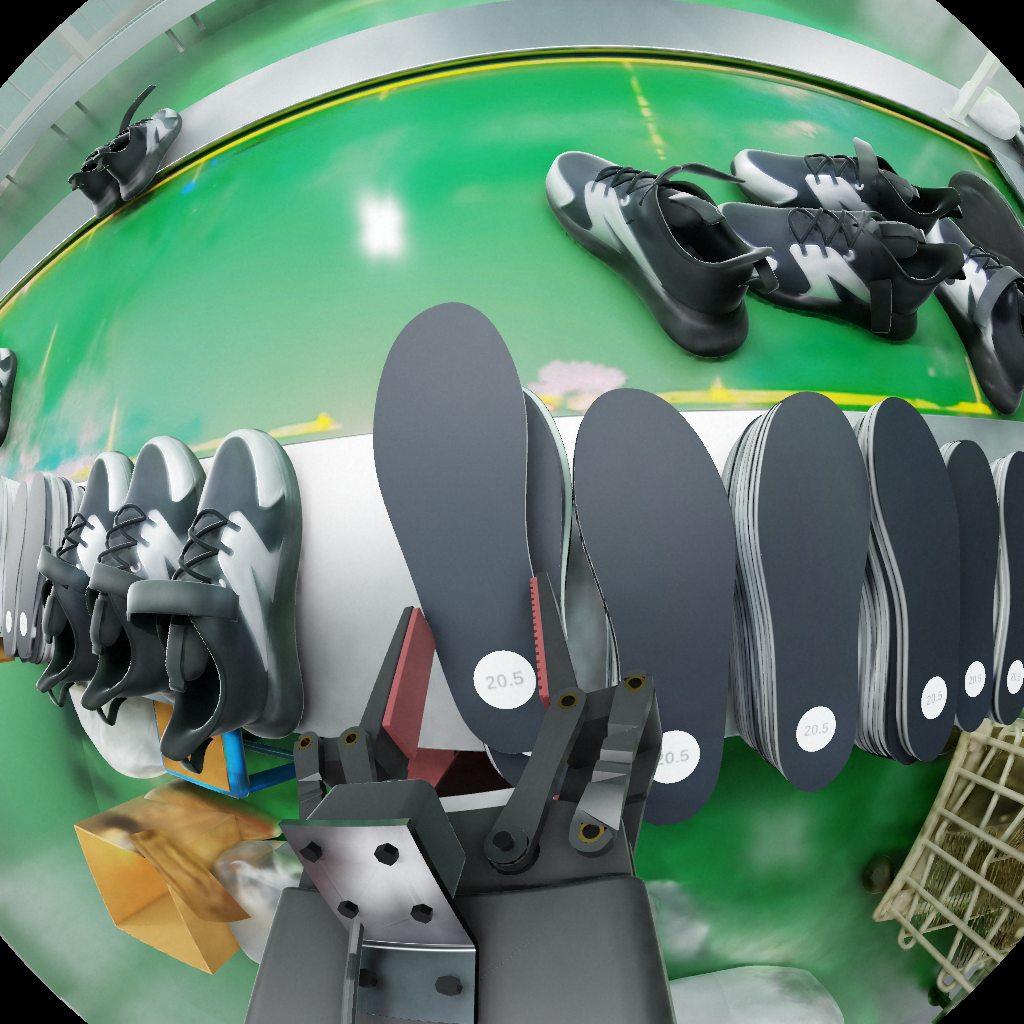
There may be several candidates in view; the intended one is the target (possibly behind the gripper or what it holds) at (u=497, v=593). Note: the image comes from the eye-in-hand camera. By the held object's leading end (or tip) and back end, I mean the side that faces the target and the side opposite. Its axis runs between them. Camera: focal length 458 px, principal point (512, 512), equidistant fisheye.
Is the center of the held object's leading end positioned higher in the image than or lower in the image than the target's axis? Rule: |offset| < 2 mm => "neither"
higher
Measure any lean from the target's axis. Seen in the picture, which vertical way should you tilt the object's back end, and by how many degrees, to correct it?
Up, 6°
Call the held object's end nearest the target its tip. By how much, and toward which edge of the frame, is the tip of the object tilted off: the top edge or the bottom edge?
6° toward the top edge
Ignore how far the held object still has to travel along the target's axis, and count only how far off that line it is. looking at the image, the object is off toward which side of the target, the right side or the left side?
the left side
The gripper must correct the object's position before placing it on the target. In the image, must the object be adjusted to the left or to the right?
To the right
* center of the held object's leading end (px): (460, 529)
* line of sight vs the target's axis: 9°
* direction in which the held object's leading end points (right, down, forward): [0.12, 0.02, 0.99]
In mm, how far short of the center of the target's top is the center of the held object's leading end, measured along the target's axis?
Can't tell exactly when looking along the axis: probably 0 to 23 mm. A look from the side would settle it.
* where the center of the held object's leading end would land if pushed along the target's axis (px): (469, 532)
